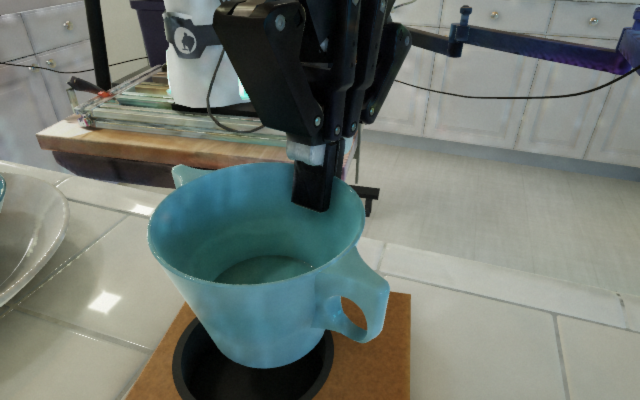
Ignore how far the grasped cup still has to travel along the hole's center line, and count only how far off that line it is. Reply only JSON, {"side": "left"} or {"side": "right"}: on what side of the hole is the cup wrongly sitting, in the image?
{"side": "right"}
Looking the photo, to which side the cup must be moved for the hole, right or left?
Left
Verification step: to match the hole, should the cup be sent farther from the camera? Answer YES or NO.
NO
